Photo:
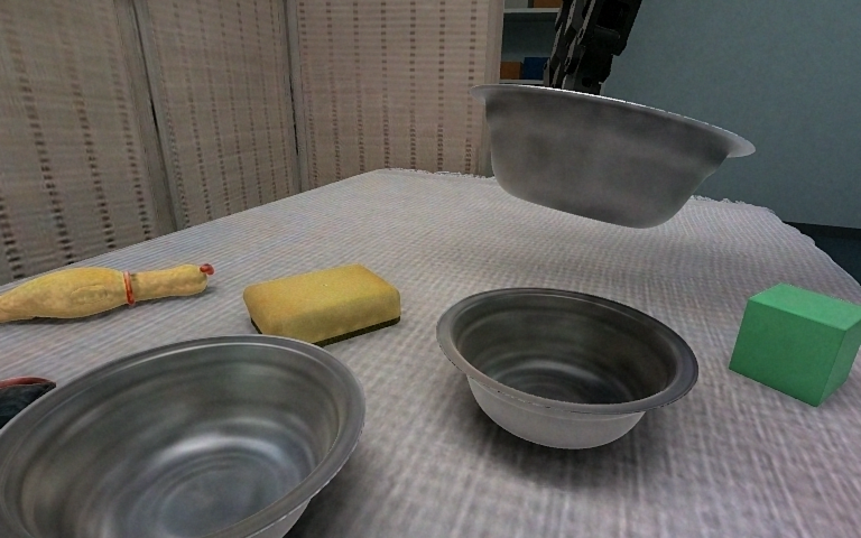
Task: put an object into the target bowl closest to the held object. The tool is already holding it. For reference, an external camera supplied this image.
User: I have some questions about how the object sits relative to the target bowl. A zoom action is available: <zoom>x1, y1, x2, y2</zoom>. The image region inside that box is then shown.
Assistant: <zoom>310, 10, 780, 480</zoom>
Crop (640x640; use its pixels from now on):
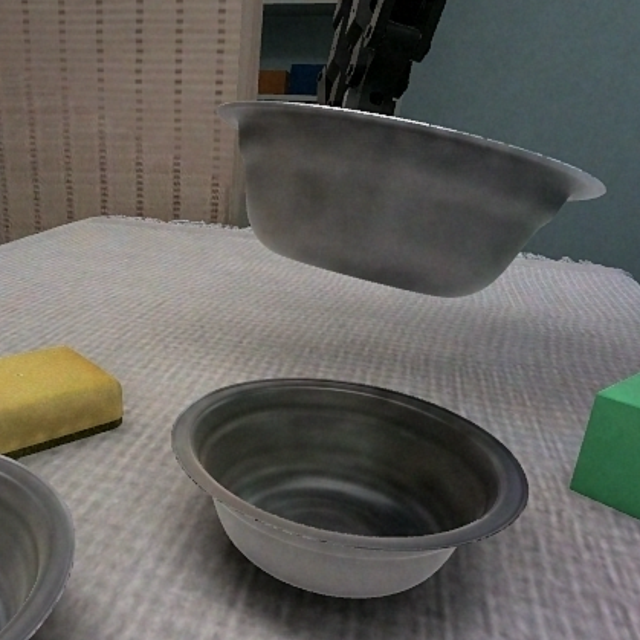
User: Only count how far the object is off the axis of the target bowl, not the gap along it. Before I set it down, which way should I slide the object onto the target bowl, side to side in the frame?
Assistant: Right
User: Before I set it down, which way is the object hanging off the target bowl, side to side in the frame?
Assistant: Left
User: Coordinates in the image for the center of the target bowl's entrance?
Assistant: [339, 444]
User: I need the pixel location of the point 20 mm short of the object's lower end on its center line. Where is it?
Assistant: [374, 222]
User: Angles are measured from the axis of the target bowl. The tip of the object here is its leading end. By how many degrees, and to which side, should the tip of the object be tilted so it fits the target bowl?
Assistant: 9° to the right
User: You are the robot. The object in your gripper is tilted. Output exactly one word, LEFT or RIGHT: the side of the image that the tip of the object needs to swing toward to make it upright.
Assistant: RIGHT
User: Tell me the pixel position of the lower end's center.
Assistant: [358, 275]
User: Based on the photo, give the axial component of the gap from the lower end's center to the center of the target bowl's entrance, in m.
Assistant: 0.065 m
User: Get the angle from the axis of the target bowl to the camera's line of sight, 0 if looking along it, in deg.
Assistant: 63°
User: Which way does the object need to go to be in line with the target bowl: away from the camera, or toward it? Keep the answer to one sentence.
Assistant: It needs to go toward the camera.
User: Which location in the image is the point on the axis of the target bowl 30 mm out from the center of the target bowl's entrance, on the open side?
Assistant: [349, 374]
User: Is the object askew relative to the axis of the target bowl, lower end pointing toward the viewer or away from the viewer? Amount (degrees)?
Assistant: toward, 10°
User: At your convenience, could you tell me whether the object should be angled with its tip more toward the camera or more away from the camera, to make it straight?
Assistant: Away
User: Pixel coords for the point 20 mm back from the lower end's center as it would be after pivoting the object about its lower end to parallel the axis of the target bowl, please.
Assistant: [365, 221]
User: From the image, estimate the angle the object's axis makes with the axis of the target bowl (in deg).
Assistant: 14°
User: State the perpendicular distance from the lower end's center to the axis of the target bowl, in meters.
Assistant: 0.012 m
